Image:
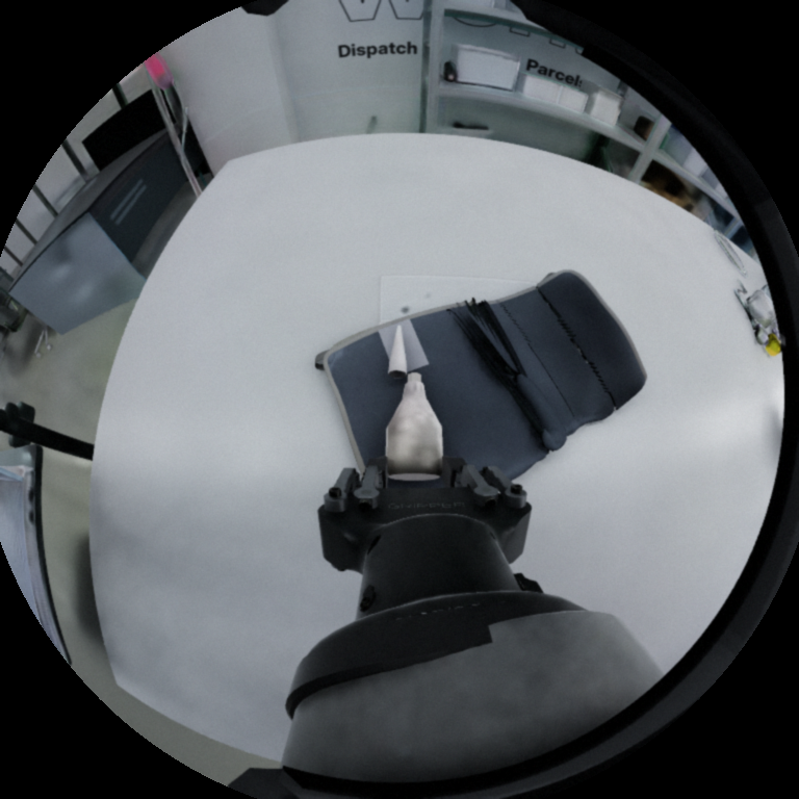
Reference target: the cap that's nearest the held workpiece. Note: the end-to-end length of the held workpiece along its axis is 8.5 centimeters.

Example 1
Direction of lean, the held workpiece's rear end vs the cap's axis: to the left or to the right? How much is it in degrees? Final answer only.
0°
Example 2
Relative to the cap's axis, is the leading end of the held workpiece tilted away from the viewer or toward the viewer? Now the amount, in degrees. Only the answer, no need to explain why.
1° away
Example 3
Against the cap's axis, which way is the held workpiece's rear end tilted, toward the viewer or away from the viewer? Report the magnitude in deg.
1° toward
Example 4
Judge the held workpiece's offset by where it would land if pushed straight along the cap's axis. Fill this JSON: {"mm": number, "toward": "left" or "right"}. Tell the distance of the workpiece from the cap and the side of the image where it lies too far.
{"mm": 14.3, "toward": "right"}
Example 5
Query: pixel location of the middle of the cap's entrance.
(397, 374)
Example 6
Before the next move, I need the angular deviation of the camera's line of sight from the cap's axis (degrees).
63
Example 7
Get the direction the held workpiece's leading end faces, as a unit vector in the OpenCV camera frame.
[0.02, -0.92, 0.39]
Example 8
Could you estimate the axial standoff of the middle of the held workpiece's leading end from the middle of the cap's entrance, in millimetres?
1.3
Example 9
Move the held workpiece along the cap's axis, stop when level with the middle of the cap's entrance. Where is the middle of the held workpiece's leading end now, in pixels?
(414, 374)
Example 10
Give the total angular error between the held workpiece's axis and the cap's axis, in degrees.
1
